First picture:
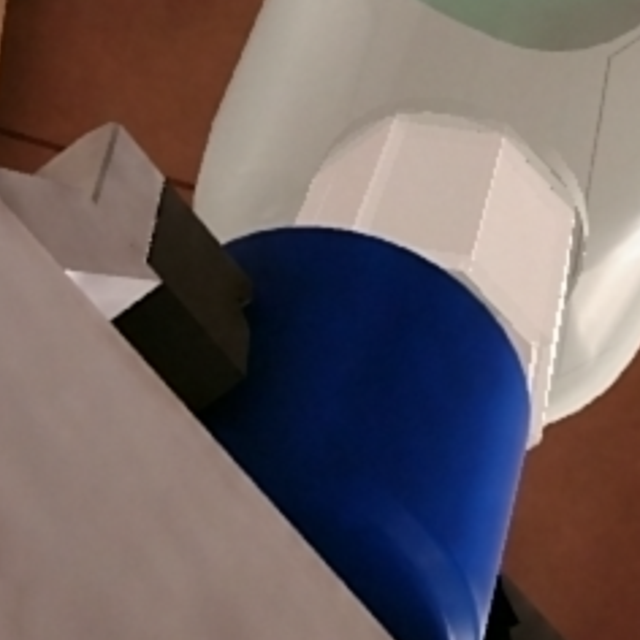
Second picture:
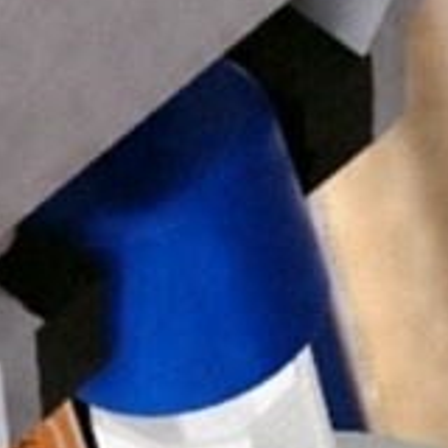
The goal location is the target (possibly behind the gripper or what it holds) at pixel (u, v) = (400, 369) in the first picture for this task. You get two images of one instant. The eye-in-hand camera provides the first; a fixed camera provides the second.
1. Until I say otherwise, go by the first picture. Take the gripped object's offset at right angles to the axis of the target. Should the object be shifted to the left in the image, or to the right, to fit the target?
It should be shifted to the right.
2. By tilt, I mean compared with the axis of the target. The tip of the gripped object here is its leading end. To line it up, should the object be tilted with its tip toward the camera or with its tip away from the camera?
Tilt it 4° with its tip away from the camera.
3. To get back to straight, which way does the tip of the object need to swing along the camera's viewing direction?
Away from the camera
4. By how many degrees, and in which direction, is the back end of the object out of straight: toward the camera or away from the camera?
4°, away from the camera
